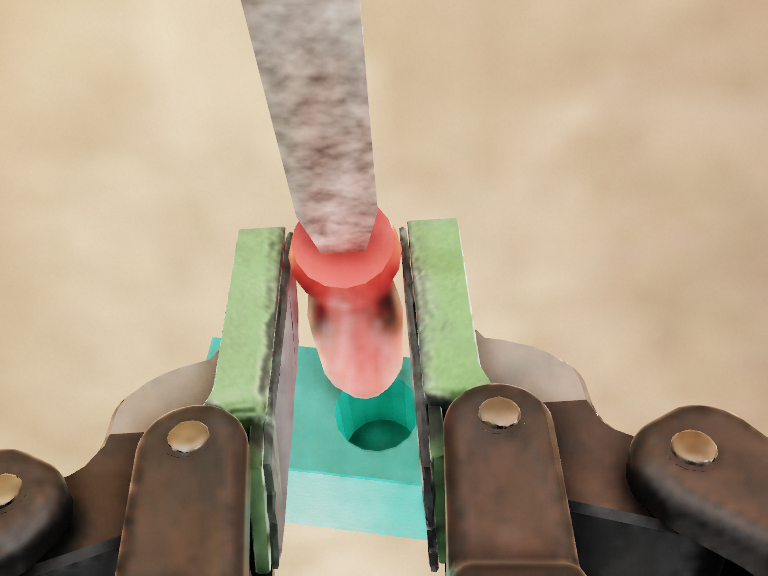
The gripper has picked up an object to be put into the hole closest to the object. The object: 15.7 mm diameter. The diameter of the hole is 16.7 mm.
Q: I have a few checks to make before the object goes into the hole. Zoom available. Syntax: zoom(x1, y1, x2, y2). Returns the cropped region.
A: zoom(220, 130, 600, 510)
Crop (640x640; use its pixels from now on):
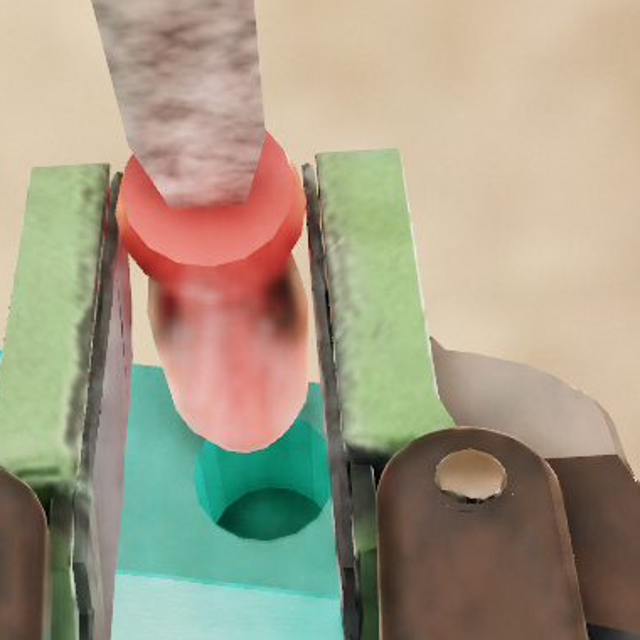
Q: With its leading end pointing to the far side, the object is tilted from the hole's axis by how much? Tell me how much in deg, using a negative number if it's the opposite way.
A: 9
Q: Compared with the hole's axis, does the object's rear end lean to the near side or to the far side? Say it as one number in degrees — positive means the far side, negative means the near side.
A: -9
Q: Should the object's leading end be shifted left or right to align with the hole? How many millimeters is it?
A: 1.3 mm right
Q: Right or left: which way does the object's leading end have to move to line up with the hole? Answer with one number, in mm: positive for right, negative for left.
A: 1.3
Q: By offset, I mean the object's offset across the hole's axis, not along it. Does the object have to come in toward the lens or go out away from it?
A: in
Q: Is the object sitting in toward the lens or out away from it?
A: out
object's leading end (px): (243, 404)
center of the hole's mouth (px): (263, 473)
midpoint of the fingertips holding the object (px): (221, 265)
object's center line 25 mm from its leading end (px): (232, 336)
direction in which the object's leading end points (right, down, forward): [0.03, 0.37, 0.93]
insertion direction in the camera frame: [0.04, 0.52, 0.85]
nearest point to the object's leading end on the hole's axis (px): (262, 465)
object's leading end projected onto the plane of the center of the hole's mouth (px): (245, 412)
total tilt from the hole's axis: 9°
